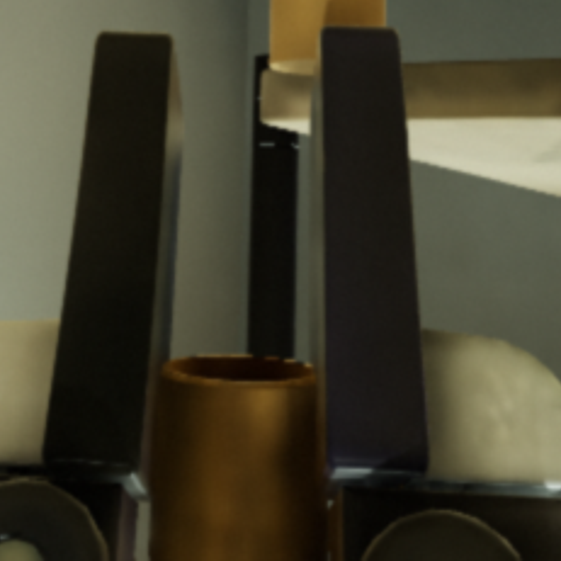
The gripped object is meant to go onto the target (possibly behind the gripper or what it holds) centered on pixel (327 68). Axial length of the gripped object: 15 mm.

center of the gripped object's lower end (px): (241, 367)
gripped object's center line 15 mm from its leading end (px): (237, 555)
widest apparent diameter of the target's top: 115 px
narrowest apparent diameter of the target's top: 16 px
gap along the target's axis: 27.8 mm
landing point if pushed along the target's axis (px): (250, 58)
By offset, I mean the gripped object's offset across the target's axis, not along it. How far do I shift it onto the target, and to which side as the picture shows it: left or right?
7.5 mm to the right
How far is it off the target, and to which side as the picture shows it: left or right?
7.5 mm to the left
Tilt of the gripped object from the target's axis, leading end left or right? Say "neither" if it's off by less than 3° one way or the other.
neither
